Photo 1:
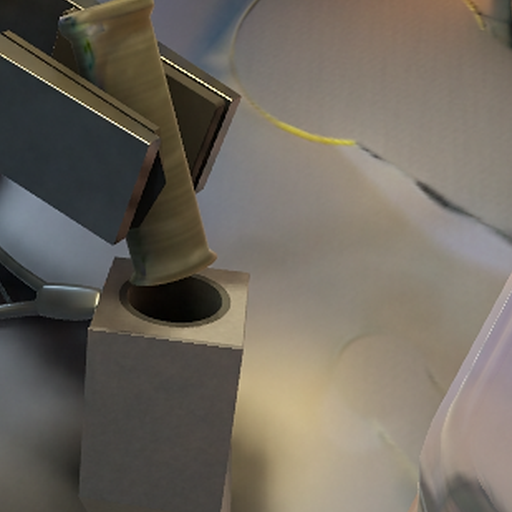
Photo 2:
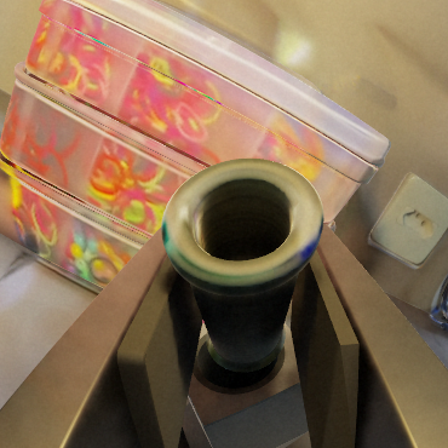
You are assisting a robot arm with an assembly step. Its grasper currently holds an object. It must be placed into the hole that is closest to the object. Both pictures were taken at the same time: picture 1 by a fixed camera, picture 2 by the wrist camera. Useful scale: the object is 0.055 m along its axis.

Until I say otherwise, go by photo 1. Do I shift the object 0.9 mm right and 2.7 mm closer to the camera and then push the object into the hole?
No. That move goes the wrong way. Swing the object's rear end 21° right and 10° closer to the camera, pivoting on its leading end. Move the object 0.9 mm right and 2.7 mm farther from the camera. Then guide it straight in.
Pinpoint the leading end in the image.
[173, 267]
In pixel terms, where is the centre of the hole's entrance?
[174, 297]
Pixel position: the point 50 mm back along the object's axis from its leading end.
[105, 30]
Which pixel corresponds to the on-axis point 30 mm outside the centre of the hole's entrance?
[187, 165]
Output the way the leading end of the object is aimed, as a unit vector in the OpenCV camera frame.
[0.29, 0.92, 0.25]
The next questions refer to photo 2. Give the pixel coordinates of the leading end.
[245, 336]
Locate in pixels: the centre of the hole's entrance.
[237, 355]
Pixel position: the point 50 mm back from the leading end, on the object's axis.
[233, 246]
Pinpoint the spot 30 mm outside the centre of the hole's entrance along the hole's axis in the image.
[226, 278]
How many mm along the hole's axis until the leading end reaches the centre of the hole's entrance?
8.3 mm
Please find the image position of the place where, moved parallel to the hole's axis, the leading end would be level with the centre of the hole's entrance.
[247, 353]
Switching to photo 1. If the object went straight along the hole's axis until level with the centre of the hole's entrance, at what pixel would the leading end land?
[170, 302]
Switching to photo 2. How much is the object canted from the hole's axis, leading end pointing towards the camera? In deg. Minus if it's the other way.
-23
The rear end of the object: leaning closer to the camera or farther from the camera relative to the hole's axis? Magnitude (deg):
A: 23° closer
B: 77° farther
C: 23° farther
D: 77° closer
A
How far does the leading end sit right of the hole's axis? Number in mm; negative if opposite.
+2.8
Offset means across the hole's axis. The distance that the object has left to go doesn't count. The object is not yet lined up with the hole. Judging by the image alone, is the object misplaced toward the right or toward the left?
Toward the right
